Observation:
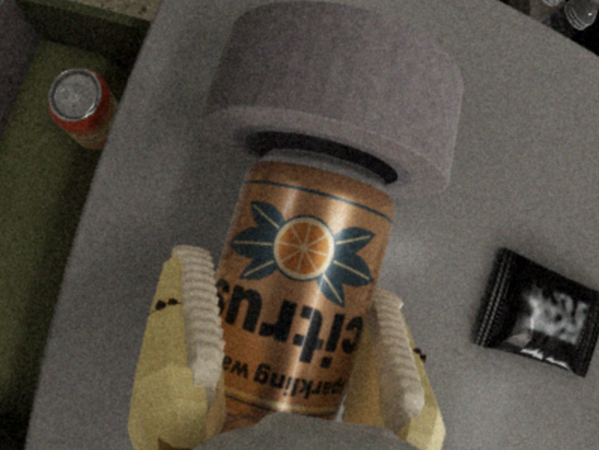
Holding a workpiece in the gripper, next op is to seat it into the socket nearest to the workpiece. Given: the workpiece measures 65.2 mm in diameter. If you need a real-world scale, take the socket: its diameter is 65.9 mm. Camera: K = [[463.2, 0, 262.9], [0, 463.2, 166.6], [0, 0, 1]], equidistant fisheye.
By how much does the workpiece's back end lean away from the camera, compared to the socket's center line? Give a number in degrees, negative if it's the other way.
0
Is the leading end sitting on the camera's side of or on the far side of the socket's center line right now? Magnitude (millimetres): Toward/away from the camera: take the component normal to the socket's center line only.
Can't tell exactly from this view: probably between 1 mm to the far side and 13 mm to the far side. A closer look or another angle would help.
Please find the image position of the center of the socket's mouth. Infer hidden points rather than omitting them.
[320, 161]
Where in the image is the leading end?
[326, 170]
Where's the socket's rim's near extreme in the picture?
[325, 139]
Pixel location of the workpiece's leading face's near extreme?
[330, 154]
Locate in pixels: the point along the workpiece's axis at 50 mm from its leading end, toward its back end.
[295, 284]
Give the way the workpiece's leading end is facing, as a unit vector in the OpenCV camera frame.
[0.27, -0.94, 0.19]
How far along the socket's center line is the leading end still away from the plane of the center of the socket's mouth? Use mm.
2 mm
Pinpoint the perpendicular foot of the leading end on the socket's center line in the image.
[319, 166]
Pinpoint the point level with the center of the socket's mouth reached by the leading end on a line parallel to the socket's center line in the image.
[327, 165]
